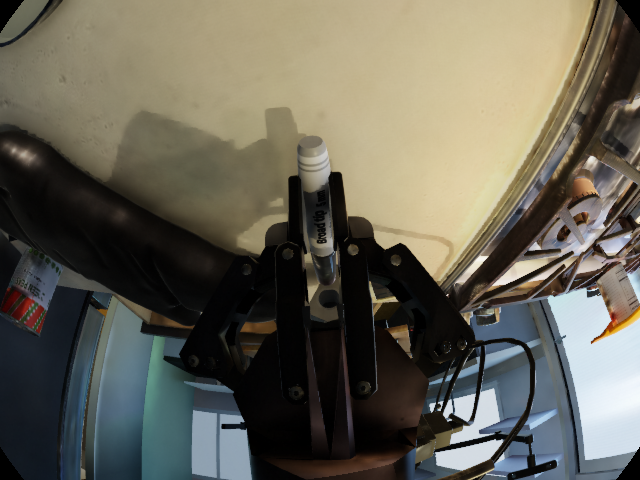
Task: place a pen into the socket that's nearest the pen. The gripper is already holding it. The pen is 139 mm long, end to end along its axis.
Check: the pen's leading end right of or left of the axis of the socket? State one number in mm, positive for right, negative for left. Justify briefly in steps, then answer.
Leading end at (326, 278), socket at (329, 298)
Gap along the axis ≈ 25.6 mm
Pushed straight in, it lands at (328, 291)
Its miss has a component of 0.0 px left
Scale that way ≈ 1.05 px/mm
Offset = 0.0 / 1.05 = 0.0 mm
Final answer: 0.0
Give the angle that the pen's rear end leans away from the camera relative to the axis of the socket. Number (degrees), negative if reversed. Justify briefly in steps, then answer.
Leading end at (326, 278)
50 mm back along its center line: (322, 247)
If it were straight, that would be at (322, 244)
The difference has a component of 2.9 px closer to the camera
At about 1.11 px/mm, that's 2.9 / 1.11 = 2.6 mm
Its rear end leans asin(2.6 / 50) = 3° that way, so its leading end points farther from the camera
Final answer: -3
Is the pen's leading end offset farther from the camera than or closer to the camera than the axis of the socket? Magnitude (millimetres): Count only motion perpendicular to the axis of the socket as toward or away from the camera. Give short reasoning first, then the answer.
Leading end at (326, 278), socket at (329, 298)
Gap along the axis ≈ 25.6 mm
Pushed straight in, it lands at (328, 291)
Its miss has a component of 7.3 px farther from the camera
Scale that way ≈ 0.93 px/mm
Offset = 7.3 / 0.93 = 7.8 mm
Final answer: 7.8 mm farther
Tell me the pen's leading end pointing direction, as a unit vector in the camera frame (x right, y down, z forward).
[0.07, 0.57, 0.82]
